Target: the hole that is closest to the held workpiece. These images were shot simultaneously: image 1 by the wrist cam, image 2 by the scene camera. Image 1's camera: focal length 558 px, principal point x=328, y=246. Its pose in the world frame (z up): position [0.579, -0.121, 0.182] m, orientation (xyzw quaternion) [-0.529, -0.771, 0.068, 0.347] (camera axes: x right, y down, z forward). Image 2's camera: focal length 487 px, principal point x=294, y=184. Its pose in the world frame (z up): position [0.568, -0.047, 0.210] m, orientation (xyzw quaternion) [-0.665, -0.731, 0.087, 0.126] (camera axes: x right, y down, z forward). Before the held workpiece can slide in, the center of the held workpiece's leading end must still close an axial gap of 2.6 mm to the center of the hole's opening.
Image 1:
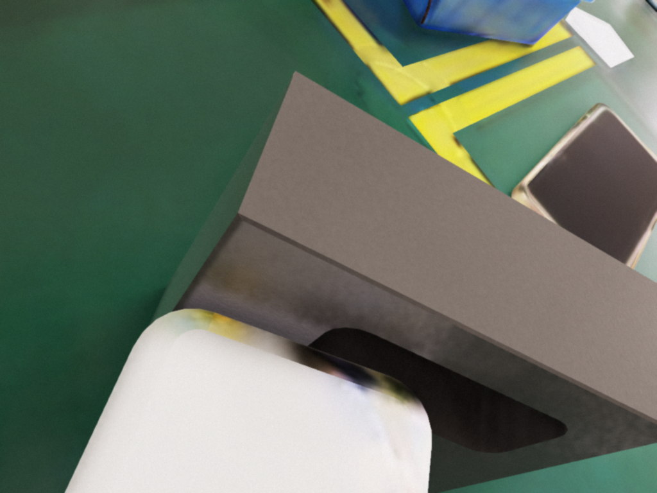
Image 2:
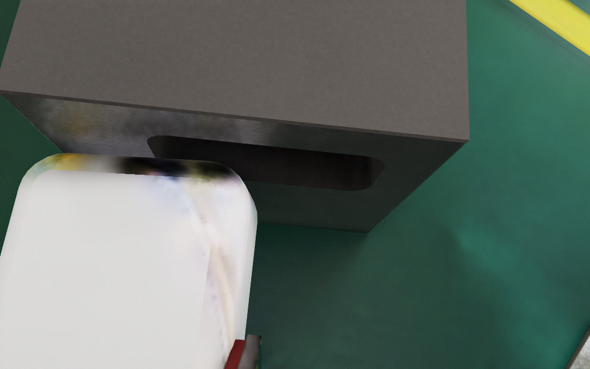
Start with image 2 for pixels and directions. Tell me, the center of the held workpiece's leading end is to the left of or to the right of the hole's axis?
Left

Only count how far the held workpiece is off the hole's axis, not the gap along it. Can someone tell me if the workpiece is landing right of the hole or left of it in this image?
It's landing left of it.

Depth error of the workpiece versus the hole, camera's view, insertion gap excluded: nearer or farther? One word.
farther

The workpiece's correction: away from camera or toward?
Toward the camera.

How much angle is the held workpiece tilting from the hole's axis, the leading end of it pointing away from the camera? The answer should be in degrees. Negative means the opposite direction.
0

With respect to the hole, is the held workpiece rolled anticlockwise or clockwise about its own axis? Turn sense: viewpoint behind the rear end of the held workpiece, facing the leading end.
Anticlockwise

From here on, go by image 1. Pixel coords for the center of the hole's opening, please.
x=426, y=398

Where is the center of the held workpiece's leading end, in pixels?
x=289, y=361

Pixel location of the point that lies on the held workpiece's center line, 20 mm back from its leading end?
x=265, y=449

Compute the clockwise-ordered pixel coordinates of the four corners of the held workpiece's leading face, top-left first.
x=189, y=297, x=416, y=379, x=369, y=413, x=173, y=345

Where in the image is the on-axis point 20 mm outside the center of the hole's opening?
x=417, y=485

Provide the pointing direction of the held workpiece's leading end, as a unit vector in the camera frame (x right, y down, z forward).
[0.20, -0.77, 0.61]

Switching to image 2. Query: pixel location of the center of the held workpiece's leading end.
x=151, y=168

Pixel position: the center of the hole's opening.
x=266, y=166

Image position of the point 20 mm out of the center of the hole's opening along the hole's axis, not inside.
x=259, y=234

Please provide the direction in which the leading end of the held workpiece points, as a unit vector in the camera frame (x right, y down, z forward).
[0.08, -0.95, 0.30]

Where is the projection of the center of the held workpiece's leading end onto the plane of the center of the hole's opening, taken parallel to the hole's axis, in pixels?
x=152, y=160

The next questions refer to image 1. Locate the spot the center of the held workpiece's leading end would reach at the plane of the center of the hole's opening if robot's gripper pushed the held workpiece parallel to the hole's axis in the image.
x=292, y=351
